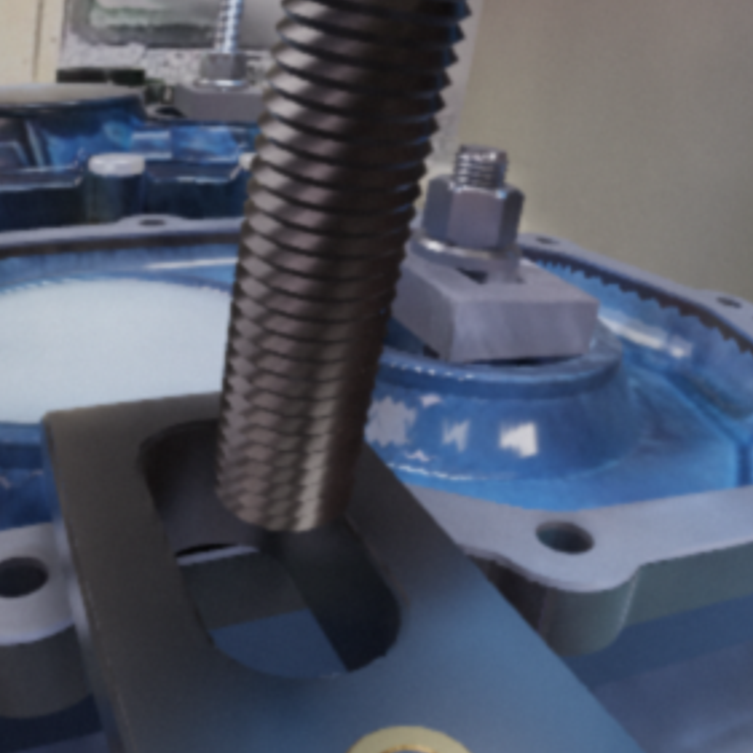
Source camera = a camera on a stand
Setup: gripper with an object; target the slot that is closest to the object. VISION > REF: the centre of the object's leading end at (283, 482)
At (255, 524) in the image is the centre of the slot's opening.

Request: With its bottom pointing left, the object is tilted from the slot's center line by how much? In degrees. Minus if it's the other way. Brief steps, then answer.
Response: Bottom at (283, 482)
30 mm back along its center line: (327, 217)
If it were straight, that would be at (306, 197)
The difference has a component of 21.8 px right
At about 11.17 px/mm, that's 21.8 / 11.17 = 2.0 mm
Its top leans asin(2.0 / 30) = 4° that way, so its bottom points left
Answer: 4

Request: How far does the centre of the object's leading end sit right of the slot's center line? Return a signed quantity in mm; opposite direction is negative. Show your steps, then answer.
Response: Bottom at (283, 482), slot at (255, 524)
Gap along the axis ≈ 4.5 mm
Pushed straight in, it lands at (281, 518)
Its miss has a component of 25.7 px right
Scale that way ≈ 9.21 px/mm
Offset = 25.7 / 9.21 = 2.8 mm
Answer: 2.8

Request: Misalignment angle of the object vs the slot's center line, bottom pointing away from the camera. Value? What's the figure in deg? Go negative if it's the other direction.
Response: 10
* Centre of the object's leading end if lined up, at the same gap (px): (256, 487)
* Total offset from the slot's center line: 3.1 mm
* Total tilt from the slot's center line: 11 degrees
